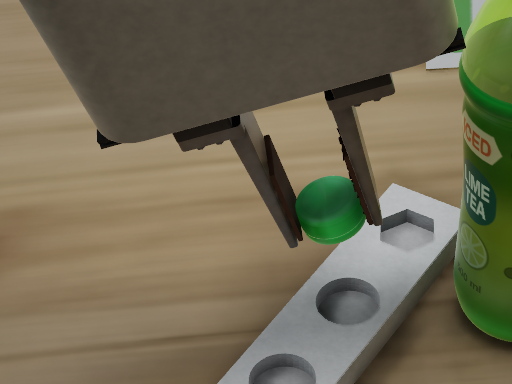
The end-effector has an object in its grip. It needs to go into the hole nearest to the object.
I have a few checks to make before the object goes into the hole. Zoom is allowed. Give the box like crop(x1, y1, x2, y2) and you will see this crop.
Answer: crop(250, 140, 450, 340)
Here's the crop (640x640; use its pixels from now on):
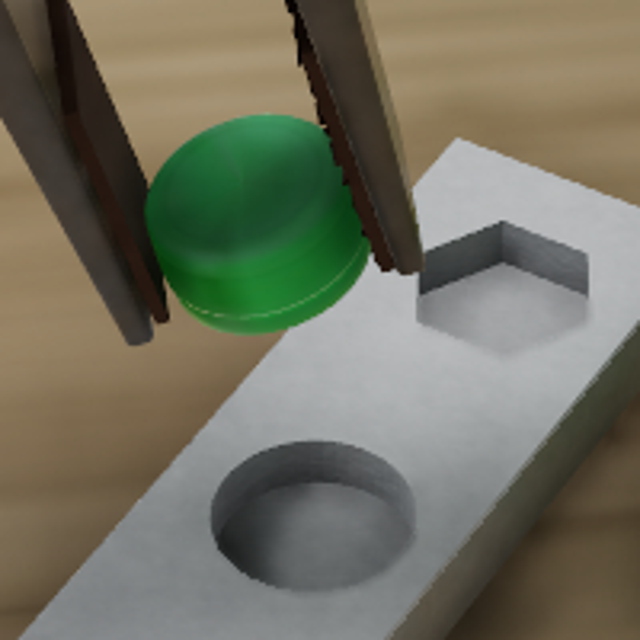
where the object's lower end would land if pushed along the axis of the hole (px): (284, 505)
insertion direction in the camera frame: [0.08, 0.74, 0.67]
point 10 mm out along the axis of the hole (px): (311, 468)
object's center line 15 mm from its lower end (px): (243, 185)
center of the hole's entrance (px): (313, 514)
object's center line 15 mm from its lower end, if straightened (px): (268, 179)

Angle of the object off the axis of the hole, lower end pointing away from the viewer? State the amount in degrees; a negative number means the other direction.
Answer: +2

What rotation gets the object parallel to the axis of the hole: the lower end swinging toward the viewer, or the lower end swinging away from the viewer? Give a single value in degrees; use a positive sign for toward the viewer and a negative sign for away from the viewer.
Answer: +2
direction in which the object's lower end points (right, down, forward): [0.31, 0.69, 0.66]
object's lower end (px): (272, 257)
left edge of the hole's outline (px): (209, 519)

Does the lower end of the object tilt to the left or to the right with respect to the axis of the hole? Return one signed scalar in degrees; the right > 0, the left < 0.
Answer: +14
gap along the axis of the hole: 50.7 mm

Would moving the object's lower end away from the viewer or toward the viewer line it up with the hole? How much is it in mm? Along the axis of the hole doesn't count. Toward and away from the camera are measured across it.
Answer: toward, 2.2 mm

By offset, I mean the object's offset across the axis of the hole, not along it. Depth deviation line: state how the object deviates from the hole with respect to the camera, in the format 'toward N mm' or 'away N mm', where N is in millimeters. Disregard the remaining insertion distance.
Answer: away 2.2 mm
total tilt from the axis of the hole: 14°
